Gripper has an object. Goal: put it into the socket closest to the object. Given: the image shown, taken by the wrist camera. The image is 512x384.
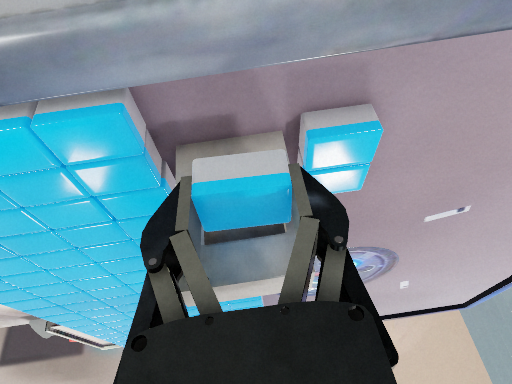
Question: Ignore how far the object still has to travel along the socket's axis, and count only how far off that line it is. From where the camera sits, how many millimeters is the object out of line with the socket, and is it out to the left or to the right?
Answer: 4 mm, to the right
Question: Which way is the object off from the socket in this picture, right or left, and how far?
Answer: Right, 4 mm
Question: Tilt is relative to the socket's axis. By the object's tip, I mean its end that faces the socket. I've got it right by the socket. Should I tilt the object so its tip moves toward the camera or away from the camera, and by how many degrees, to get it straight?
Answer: Tip away from the camera, 3°
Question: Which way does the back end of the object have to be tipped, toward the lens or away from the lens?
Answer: Toward the lens
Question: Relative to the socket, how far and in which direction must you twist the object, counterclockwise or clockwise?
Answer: Twist it 2° counterclockwise.
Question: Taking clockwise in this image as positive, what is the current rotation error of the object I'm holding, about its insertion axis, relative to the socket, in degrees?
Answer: +2°
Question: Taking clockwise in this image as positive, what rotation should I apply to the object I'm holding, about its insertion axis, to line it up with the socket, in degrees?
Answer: -2°
